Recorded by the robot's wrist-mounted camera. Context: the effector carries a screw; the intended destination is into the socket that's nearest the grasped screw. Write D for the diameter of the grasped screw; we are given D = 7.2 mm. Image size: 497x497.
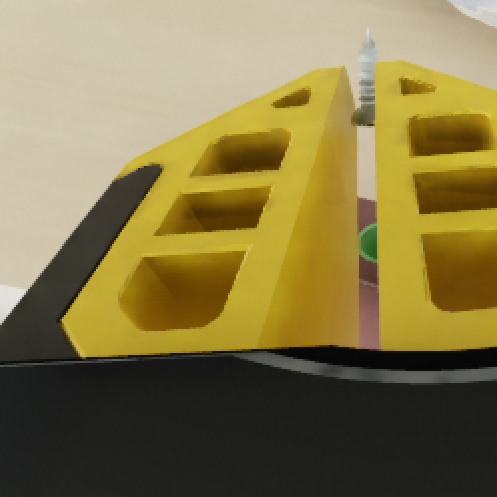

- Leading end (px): (368, 124)
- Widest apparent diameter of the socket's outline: 55 px
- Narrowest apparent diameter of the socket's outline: 35 px
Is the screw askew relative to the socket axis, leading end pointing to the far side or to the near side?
Near side
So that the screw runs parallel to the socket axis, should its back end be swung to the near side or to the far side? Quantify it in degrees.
11 degrees to the near side
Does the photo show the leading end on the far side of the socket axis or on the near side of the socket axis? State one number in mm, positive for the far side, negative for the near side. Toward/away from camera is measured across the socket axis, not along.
-5.4
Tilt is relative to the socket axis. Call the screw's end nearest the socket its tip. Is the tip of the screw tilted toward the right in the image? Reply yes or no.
no
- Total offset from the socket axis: 5.9 mm
